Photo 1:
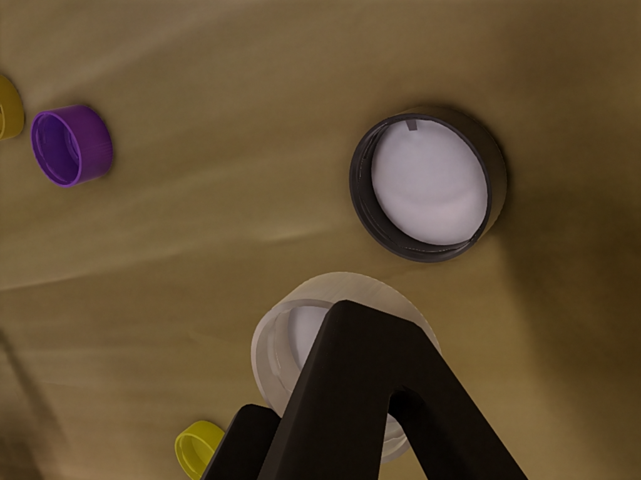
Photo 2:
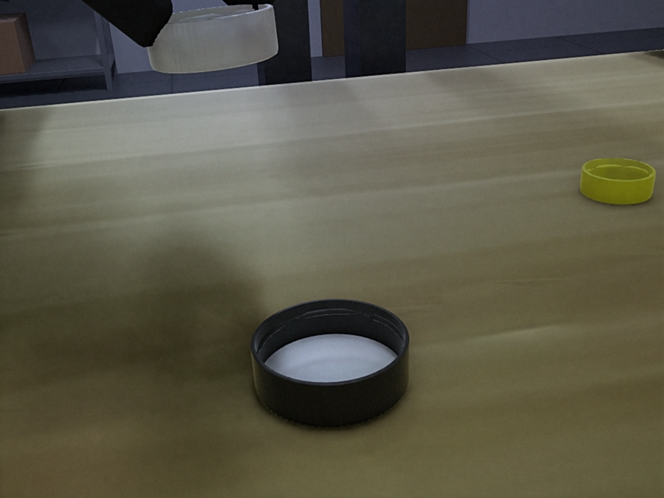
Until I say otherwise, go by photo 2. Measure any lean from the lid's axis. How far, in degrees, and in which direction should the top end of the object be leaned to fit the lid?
3° to the right
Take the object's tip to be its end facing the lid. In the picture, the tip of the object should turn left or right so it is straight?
left
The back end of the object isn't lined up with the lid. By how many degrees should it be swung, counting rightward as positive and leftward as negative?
+3°
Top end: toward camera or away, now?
away
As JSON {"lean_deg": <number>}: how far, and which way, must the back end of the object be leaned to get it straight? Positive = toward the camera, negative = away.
{"lean_deg": 3}
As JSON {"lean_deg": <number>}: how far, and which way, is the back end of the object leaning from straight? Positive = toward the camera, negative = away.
{"lean_deg": -3}
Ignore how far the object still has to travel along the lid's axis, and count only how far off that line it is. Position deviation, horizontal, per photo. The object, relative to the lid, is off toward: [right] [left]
Left
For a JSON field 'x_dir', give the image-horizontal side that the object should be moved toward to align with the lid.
right
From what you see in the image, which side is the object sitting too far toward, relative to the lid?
The left
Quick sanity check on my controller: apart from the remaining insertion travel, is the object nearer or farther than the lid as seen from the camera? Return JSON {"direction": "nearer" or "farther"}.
{"direction": "farther"}
